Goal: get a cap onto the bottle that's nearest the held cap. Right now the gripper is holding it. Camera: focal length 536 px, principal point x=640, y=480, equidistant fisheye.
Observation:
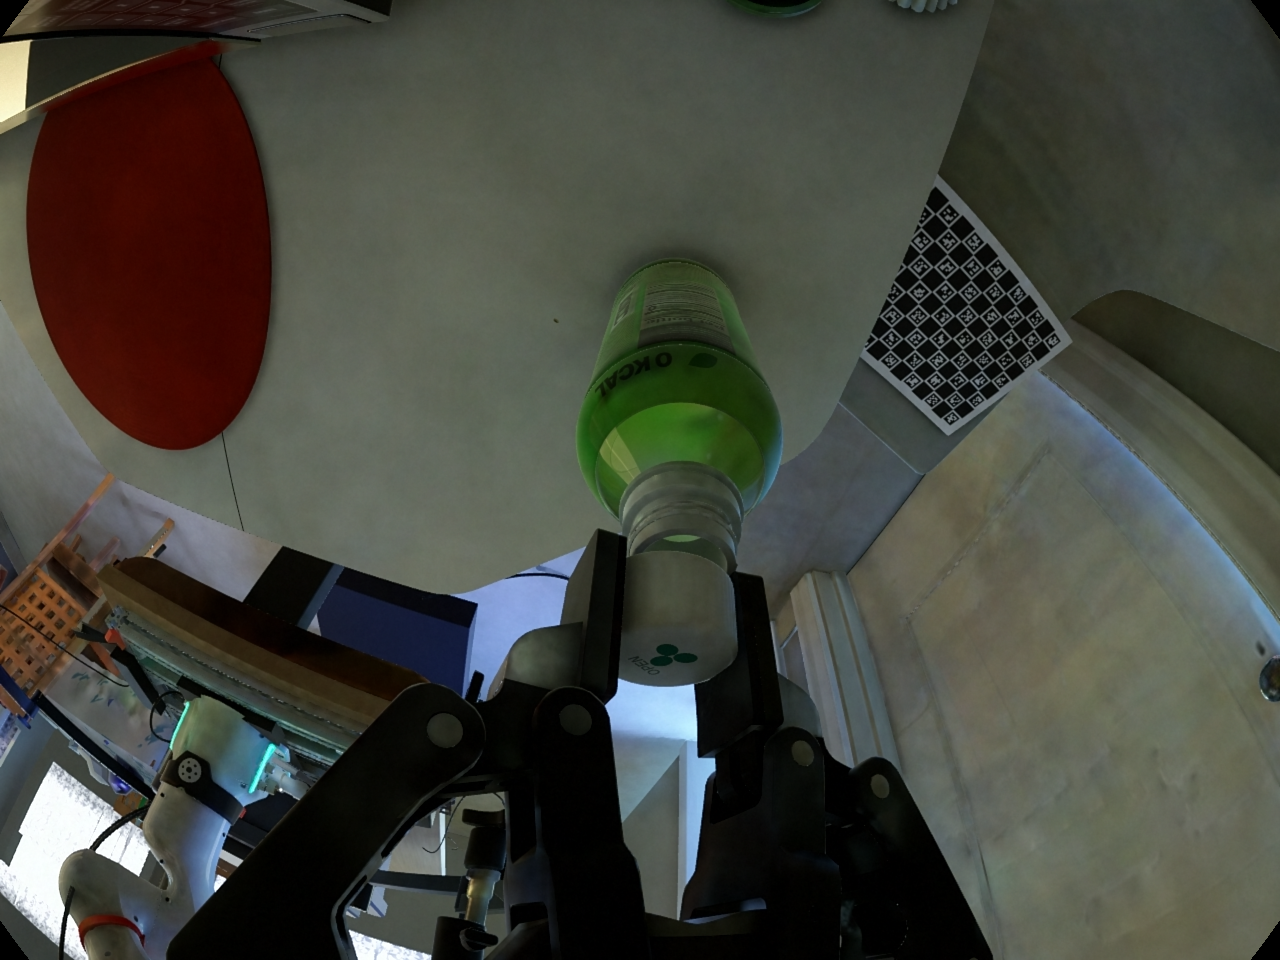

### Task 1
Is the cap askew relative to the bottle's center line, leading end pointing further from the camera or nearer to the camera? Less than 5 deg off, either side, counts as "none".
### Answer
Nearer

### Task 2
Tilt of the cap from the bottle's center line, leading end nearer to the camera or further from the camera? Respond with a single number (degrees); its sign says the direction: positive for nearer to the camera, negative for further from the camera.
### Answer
+10

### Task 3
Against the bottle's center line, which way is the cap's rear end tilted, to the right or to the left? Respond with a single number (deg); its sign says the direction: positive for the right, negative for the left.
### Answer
0

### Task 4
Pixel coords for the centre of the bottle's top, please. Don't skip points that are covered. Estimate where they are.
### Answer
x=682, y=569

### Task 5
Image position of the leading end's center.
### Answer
x=665, y=590

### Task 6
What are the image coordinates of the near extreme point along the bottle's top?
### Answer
x=683, y=527

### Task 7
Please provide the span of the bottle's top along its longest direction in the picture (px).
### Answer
108 px

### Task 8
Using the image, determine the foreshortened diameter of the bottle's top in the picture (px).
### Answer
78 px

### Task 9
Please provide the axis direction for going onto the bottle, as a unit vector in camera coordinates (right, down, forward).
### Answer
[0.05, -0.56, 0.83]

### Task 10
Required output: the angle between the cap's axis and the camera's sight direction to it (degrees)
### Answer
55 deg

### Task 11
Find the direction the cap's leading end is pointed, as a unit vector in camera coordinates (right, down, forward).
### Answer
[0.04, -0.69, 0.72]

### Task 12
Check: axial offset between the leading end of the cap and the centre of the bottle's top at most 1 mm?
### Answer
No

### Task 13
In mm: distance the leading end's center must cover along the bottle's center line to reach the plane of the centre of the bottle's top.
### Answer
6.7 mm

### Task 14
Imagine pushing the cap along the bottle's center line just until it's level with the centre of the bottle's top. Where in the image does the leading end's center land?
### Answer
x=665, y=569
